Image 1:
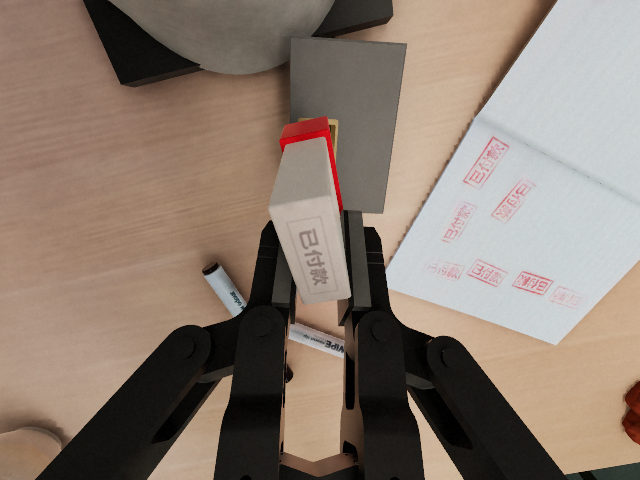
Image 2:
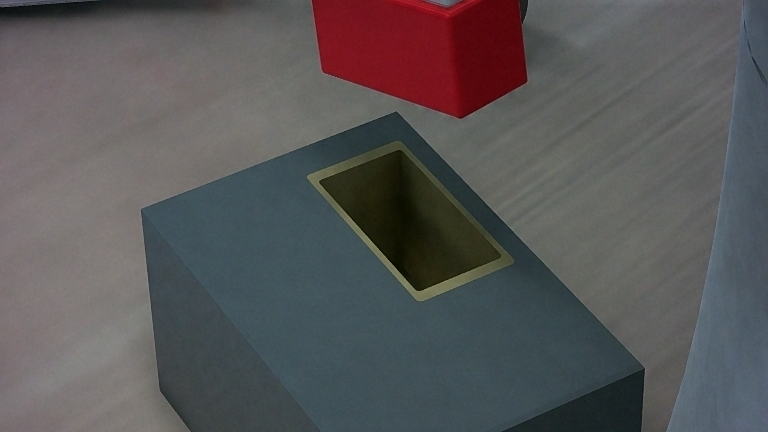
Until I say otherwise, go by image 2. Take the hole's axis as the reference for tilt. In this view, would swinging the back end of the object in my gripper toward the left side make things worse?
Yes
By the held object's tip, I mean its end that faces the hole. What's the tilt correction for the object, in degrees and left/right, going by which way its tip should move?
6° left
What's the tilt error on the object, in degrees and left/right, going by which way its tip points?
6° right
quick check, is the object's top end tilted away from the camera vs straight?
yes
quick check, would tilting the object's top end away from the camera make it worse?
yes
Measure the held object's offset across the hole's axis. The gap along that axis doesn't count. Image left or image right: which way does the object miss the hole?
Image right
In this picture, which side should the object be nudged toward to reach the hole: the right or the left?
It should be nudged toward the left.
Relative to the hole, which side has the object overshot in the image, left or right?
Right
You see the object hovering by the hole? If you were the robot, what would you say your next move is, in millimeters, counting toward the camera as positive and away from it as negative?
-1.2 mm
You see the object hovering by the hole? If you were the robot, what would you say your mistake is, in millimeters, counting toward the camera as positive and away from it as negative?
+1.2 mm
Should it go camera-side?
No.
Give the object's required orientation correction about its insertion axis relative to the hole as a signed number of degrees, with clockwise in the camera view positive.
14°
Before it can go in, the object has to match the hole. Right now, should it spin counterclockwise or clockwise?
clockwise
